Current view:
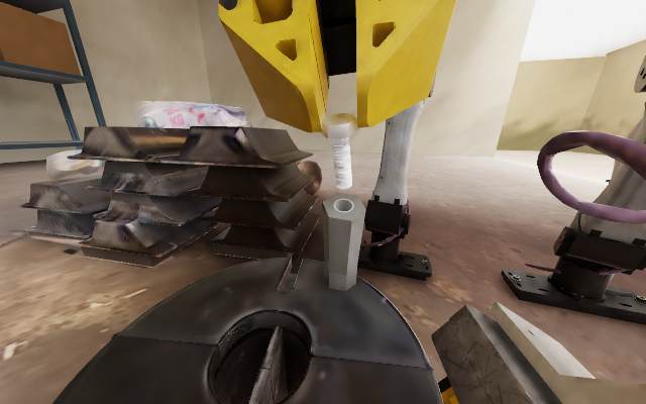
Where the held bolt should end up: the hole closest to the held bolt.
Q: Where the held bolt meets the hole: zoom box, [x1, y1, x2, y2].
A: [280, 100, 410, 230]
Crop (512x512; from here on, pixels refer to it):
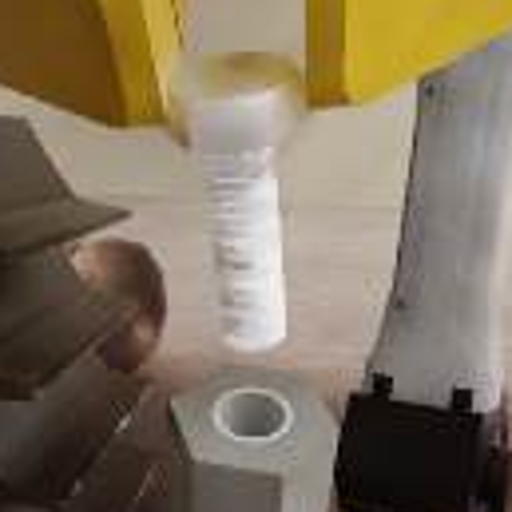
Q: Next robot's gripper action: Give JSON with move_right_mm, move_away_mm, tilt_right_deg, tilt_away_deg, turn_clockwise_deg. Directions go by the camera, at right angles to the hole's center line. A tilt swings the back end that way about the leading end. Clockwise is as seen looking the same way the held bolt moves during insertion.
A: {"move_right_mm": 0.2, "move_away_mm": -1.9, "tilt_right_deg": 7, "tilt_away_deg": -1, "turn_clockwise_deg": 0}
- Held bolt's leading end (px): (254, 335)
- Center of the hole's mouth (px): (252, 414)
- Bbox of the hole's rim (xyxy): [217, 391, 286, 438]
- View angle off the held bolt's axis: 54 deg
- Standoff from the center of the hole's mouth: 8 mm
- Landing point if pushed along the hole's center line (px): (251, 401)
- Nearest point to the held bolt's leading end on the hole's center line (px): (255, 348)
